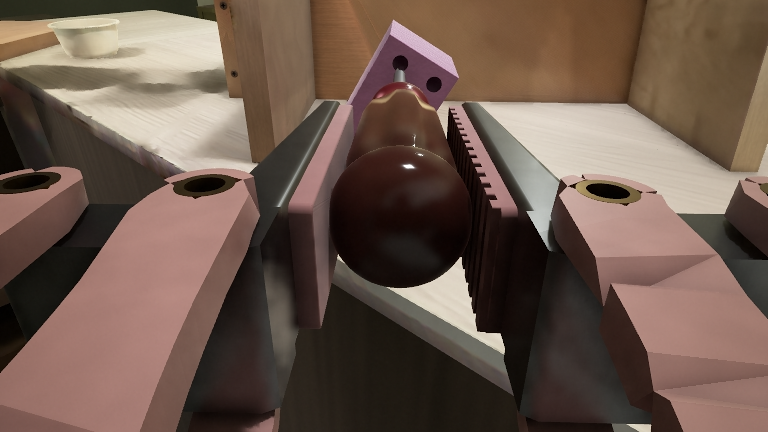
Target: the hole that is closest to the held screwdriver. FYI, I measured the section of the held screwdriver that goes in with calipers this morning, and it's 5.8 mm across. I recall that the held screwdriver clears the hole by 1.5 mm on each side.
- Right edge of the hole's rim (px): (408, 63)
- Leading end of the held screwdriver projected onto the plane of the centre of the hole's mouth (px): (399, 67)
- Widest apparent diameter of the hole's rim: 16 px
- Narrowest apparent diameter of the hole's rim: 16 px
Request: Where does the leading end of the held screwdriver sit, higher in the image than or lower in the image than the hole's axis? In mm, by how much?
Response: Lower, 1.9 mm
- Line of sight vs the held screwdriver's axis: 7°
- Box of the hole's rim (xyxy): [392, 55, 408, 71]
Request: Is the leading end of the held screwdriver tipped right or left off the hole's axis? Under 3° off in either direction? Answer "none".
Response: none
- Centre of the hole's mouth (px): (400, 63)
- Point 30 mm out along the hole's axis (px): (399, 76)
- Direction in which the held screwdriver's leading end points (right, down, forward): [0.03, -0.41, 0.91]
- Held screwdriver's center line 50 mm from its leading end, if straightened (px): (397, 101)
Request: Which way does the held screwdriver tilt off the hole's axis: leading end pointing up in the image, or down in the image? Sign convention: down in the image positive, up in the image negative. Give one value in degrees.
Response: 6
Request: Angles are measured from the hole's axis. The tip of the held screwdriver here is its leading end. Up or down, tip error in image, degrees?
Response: Down 6°
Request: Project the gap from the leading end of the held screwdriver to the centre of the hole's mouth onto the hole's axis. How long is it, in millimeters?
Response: Hard to tell when looking along the axis: probably 9 to 37 mm. A side view would help.
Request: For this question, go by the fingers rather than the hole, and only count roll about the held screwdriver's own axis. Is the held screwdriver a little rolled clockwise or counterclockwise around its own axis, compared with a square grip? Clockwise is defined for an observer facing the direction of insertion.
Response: Clockwise
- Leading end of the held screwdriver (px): (399, 73)
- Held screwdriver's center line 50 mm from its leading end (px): (399, 88)
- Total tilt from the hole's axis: 6°
